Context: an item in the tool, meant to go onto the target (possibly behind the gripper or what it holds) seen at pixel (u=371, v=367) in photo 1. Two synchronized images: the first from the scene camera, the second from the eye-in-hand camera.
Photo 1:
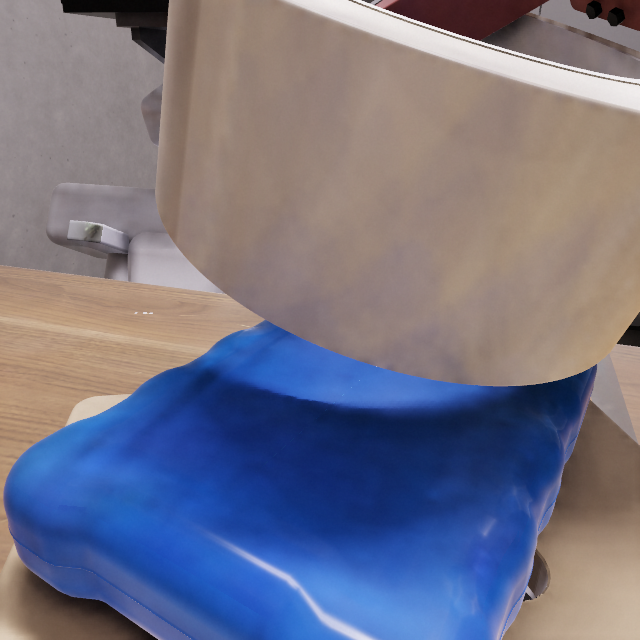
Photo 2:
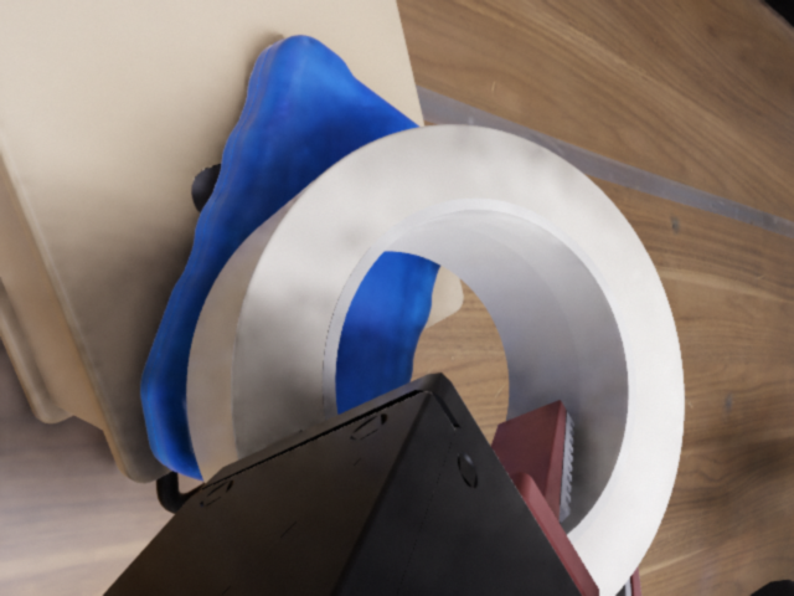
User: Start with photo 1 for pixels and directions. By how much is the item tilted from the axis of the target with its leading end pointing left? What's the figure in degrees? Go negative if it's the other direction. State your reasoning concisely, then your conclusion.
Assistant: Leading end at [396, 222]
30 mm back along its center line: [438, 105]
If it were straight, that would be at [405, 96]
The difference has a component of 32.7 px right
At about 4.42 px/mm, that's 32.7 / 4.42 = 7.4 mm
Its back end leans asin(7.4 / 30) = 14° that way, so its leading end points left
Final answer: 14
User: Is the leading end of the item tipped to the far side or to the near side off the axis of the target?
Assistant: far side
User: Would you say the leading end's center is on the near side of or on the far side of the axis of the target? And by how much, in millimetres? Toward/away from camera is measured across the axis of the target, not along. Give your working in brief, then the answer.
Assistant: Photo 1: leading end at [396, 222], target at [371, 367]
Photo 2: leading end at [396, 387], target at [344, 282]
Let g be the gap along the axis, d the offset away from photo 1's camera, and s the offset to the right in photo 1
s ≈ 3.7 mm
In photo 1 it looks 37.4 mm out along the axis: 0.87 g + 0.49 d - 0.01 s = 37.4
In photo 2 it looks 29.3 mm across the axis (down is positive): 1.0 d + 0.08 s = 29.3
Solving: g = 26.7 mm, d = 29.0 mm
Final answer: far side, 29.0 mm
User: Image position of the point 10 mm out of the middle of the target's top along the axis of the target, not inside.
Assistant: [373, 328]
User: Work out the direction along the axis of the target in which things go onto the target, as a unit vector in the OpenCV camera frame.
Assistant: [-0.02, 0.91, 0.42]
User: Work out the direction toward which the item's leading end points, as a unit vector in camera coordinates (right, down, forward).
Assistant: [-0.24, 0.78, 0.59]
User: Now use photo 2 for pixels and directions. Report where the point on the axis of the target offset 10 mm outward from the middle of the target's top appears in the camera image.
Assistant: [365, 283]
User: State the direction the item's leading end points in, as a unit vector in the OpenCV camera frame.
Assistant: [-0.45, 0.13, 0.89]
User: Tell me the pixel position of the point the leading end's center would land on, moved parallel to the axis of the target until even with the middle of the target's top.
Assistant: [339, 376]
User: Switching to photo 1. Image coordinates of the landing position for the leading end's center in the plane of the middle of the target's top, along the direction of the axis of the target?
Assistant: [389, 317]
